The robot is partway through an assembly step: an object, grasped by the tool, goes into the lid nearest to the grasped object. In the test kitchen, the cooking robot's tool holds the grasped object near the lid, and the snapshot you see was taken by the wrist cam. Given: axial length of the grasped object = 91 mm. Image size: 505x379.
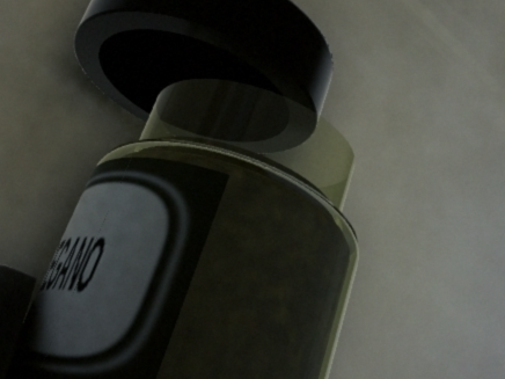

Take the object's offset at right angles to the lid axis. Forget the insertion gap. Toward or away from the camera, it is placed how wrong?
Too much toward the camera
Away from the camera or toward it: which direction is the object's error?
Toward the camera.
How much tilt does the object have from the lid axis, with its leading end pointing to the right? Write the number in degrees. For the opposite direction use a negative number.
+0.3
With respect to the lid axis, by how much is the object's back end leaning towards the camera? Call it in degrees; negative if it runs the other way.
+0.5
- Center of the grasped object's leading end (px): (253, 138)
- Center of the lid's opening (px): (193, 90)
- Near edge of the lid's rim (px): (206, 41)
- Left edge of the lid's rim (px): (97, 54)
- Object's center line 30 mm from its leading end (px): (192, 310)
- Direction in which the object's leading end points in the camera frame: [0.31, -0.83, 0.46]
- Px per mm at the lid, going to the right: 5.8
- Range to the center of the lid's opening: 13.7 cm
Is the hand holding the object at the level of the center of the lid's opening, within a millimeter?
No
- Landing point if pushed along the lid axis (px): (264, 107)
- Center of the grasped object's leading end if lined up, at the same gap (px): (181, 120)
